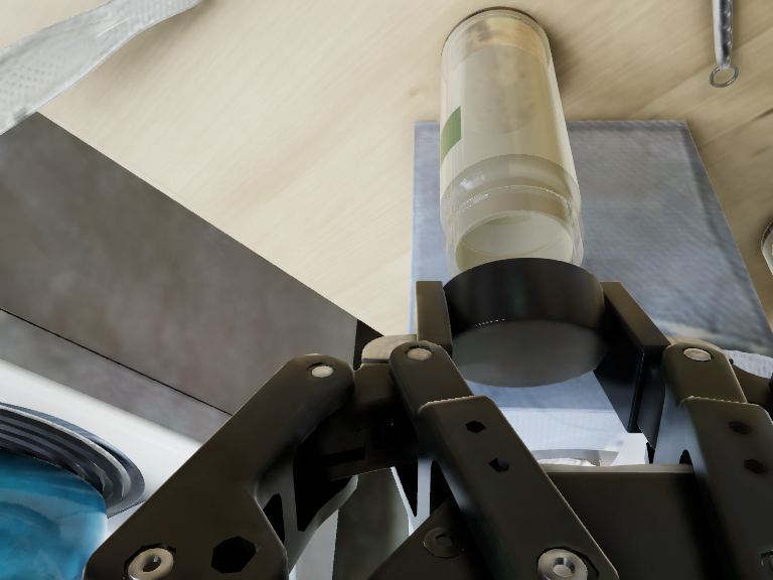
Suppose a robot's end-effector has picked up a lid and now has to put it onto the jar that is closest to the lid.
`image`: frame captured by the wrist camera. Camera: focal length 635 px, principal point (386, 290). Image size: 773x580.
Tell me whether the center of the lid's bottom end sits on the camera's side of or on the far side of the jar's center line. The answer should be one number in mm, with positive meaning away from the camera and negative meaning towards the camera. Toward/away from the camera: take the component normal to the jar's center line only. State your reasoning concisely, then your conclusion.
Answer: Leading end at (518, 301), jar at (513, 259)
Gap along the axis ≈ 14.5 mm
Pushed straight on, it lands at (514, 259)
Its miss has a component of 0.1 px towards the camera
Scale that way ≈ 2.5 px/mm
Offset = 0.1 / 2.5 = 0.0 mm
So: 0.0

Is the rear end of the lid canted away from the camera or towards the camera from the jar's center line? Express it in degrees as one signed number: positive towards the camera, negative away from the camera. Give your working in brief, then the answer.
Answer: Leading end at (518, 301)
10 mm back along its center line: (521, 336)
If it were straight, that would be at (521, 332)
The difference has a component of 4.0 px away from the camera
At about 2.38 px/mm, that's 4.0 / 2.38 = 1.7 mm
Its rear end leans asin(1.7 / 10) = 10° that way, so its leading end points towards the camera
So: -10
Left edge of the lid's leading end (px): (437, 307)
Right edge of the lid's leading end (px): (603, 294)
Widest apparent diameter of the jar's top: 137 px
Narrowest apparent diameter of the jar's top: 91 px
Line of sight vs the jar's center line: 48°
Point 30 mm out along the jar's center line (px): (523, 351)
